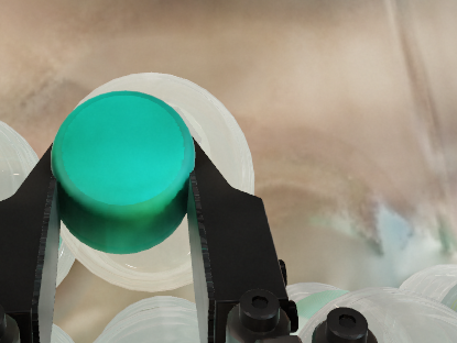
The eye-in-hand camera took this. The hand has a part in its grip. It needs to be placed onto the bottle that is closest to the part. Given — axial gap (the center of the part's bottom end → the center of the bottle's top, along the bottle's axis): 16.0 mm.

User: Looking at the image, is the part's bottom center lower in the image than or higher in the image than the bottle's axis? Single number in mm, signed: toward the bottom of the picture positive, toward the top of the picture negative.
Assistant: 10.1
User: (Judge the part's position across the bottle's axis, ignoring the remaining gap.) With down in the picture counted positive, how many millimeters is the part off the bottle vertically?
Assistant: 10.1 mm
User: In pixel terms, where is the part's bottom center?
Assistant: (123, 187)
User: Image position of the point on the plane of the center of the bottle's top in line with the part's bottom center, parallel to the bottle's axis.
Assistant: (125, 193)
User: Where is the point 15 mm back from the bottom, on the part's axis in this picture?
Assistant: (123, 153)
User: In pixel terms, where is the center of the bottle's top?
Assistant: (152, 151)
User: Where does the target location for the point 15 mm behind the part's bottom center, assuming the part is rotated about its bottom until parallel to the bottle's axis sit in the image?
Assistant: (121, 180)
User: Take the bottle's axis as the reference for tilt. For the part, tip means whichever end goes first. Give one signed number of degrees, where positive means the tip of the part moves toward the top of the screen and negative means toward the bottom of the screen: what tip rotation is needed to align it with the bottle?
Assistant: 22
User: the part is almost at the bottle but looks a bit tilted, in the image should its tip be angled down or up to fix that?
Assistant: its tip should be angled up.
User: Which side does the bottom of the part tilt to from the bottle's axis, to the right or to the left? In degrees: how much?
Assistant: left, 1°
